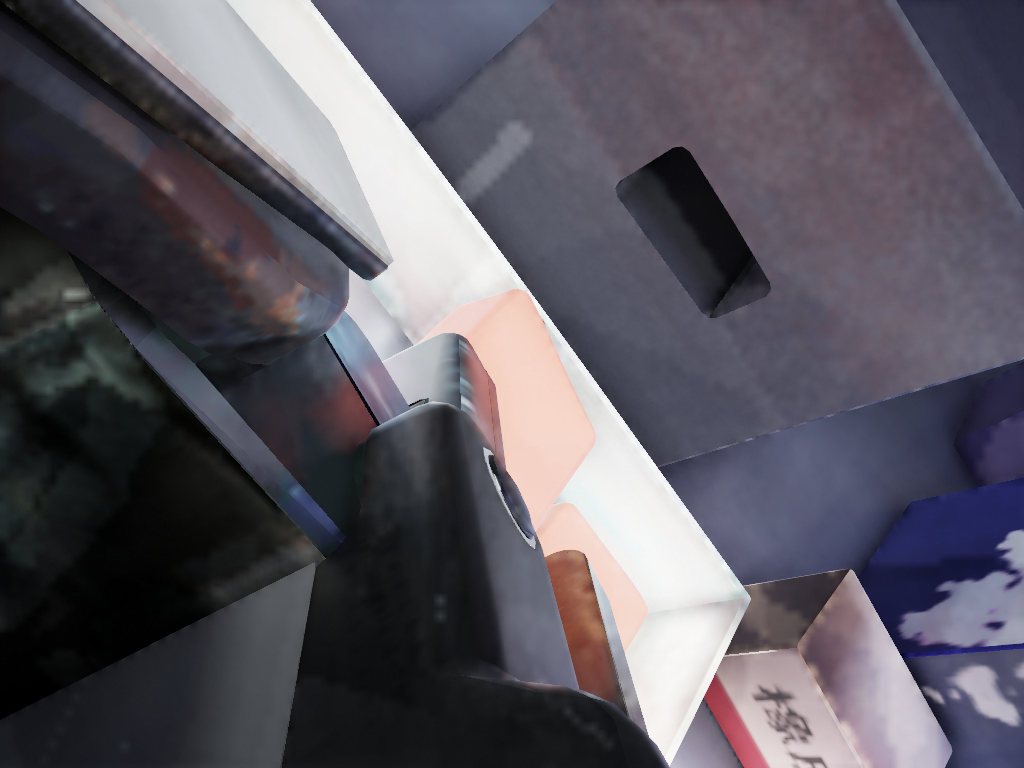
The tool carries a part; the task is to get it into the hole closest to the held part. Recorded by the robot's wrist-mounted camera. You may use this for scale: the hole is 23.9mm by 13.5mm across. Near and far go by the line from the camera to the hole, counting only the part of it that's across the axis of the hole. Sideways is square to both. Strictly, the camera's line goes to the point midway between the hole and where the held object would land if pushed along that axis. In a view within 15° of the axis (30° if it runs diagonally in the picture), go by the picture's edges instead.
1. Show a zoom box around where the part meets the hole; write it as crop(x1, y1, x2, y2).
crop(370, 90, 820, 540)
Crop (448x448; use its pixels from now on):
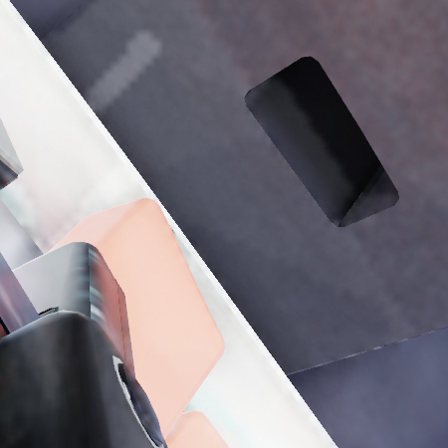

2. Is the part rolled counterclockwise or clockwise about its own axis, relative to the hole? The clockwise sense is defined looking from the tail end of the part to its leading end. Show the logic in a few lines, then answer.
Across its leading end, its midline runs from (119, 201) to (203, 351)
Matched to the hole, that would run from (107, 207) to (215, 348)
So it's rolled about 11° clockwise
=> Clockwise

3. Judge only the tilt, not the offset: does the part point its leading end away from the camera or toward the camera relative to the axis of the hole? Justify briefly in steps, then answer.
Leading end at (162, 279)
10 mm back along its center line: (123, 325)
If it were straight, that would be at (119, 328)
The difference has a component of 4.3 px toward the camera
At about 5.29 px/mm, that's 4.3 / 5.29 = 0.8 mm
Its tail end leans asin(0.8 / 10) = 5° that way, so its leading end points away from the camera
=> Away

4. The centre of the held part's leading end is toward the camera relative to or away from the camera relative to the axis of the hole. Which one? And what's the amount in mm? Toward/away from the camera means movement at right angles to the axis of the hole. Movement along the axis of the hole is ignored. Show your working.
Leading end at (162, 279), hole at (324, 146)
Gap along the axis ≈ 30.9 mm
Pushed straight in, it lands at (269, 156)
Its miss has a component of 42.6 px away from the camera
Scale that way ≈ 5.78 px/mm
Offset = 42.6 / 5.78 = 7.4 mm
=> Away, 7.4 mm

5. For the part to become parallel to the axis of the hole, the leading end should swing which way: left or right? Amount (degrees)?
Right, 1 deg

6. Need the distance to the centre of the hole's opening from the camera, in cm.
13.4 cm

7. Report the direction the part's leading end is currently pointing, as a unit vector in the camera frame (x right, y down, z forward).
[0.46, -0.55, 0.70]

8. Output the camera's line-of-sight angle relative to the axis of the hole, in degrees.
37 deg

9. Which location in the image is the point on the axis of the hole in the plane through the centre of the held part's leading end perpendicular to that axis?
(221, 273)

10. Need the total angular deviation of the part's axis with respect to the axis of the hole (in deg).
5 deg
